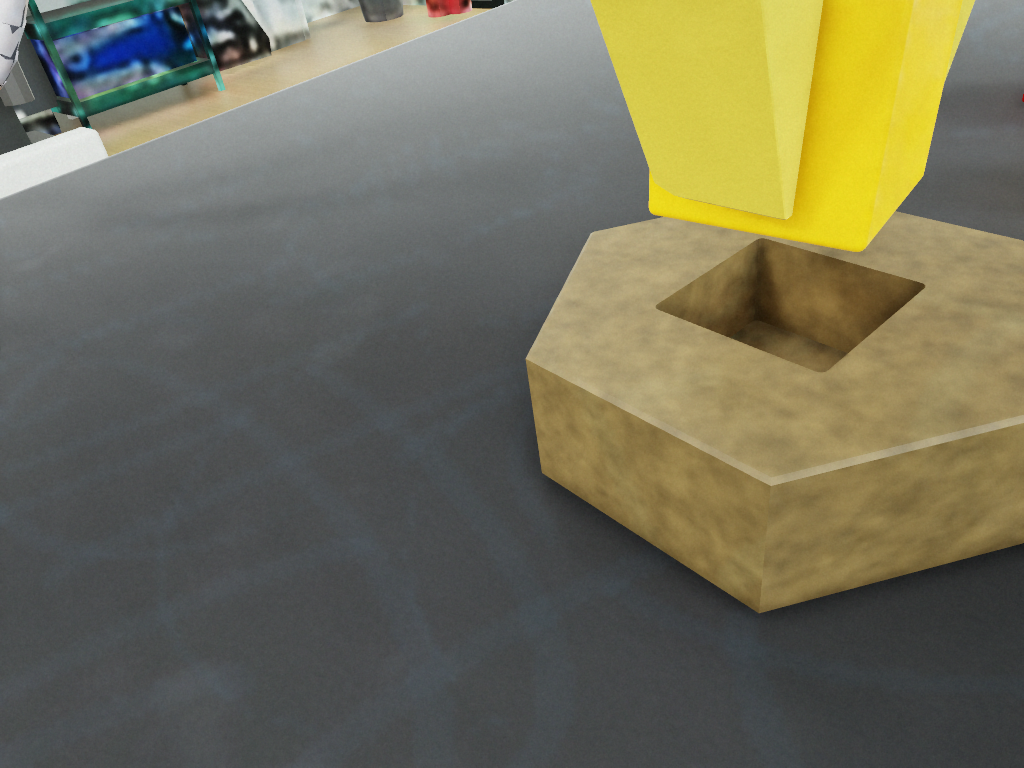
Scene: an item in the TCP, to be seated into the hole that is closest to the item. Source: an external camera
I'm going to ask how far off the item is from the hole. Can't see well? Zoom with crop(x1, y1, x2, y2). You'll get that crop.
crop(490, 0, 1020, 530)
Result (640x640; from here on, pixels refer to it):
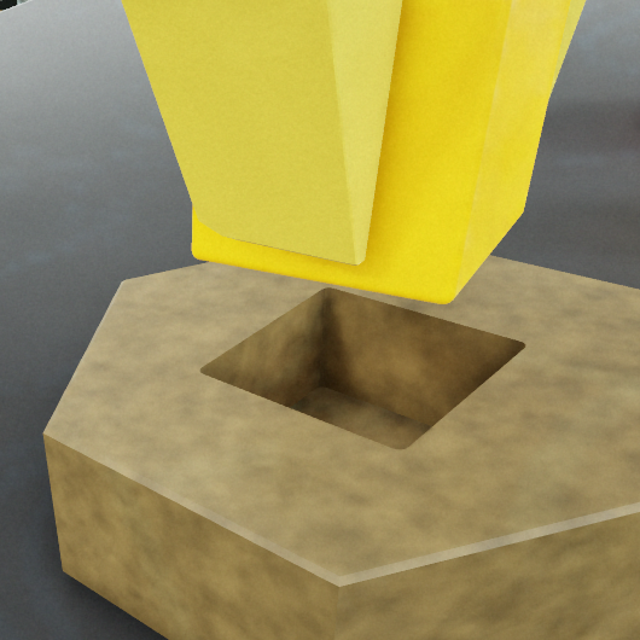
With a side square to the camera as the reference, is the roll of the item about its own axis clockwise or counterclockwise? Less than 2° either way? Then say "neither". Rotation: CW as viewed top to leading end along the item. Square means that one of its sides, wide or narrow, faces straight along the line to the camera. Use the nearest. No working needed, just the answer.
Clockwise
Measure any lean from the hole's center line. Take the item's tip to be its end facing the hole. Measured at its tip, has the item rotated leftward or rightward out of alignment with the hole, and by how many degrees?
Leftward, 2°
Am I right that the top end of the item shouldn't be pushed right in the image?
Yes
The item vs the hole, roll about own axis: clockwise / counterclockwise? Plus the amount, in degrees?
12° counterclockwise
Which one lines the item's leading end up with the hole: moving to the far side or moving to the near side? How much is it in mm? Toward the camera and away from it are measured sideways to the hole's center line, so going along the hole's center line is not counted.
3.6 mm to the far side
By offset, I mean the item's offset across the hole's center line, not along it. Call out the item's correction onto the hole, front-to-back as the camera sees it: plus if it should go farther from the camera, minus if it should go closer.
+3.6 mm
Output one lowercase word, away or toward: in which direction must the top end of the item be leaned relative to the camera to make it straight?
toward
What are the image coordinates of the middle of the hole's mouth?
(359, 357)
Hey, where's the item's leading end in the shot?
(358, 238)
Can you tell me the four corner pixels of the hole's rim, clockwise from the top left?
(196, 371), (326, 286), (529, 343), (402, 452)
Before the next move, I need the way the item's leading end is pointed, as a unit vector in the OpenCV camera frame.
[0.08, 0.83, 0.56]
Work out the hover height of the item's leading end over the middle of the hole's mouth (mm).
18.7
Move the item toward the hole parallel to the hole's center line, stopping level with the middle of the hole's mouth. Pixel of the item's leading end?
(347, 371)
